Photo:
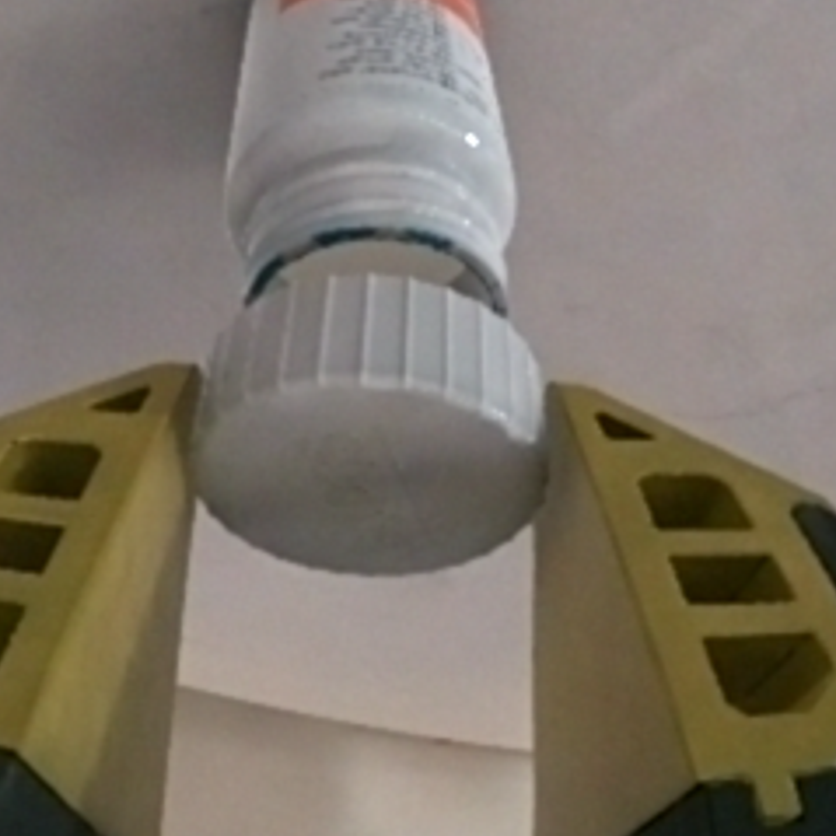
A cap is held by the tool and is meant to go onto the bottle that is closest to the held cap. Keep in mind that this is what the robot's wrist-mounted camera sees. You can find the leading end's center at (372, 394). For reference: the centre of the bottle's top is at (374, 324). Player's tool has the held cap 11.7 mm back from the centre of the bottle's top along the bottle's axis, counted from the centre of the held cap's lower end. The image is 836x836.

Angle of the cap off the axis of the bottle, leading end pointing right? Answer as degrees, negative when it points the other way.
+5
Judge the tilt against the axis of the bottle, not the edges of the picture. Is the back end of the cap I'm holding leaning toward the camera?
Yes.
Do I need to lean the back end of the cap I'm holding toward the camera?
No.
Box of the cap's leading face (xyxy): [206, 272, 540, 487]
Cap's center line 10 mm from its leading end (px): (368, 459)
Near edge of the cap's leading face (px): (368, 271)
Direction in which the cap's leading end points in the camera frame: [0.03, -0.66, 0.75]
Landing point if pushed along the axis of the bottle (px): (369, 322)
